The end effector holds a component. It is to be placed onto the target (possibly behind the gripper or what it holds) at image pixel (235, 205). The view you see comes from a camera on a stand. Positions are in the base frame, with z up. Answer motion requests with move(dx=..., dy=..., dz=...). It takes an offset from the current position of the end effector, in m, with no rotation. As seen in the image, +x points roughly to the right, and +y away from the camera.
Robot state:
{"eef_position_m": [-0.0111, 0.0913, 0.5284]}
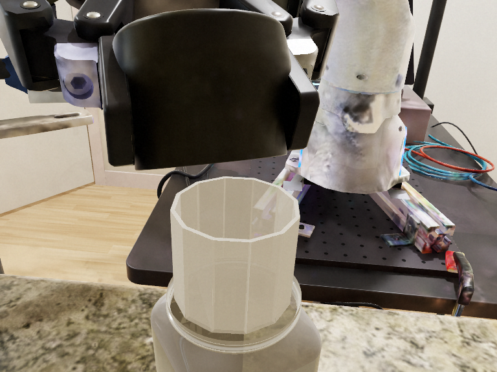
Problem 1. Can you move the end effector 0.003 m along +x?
move(dx=0.0030, dy=0.0000, dz=0.0000)
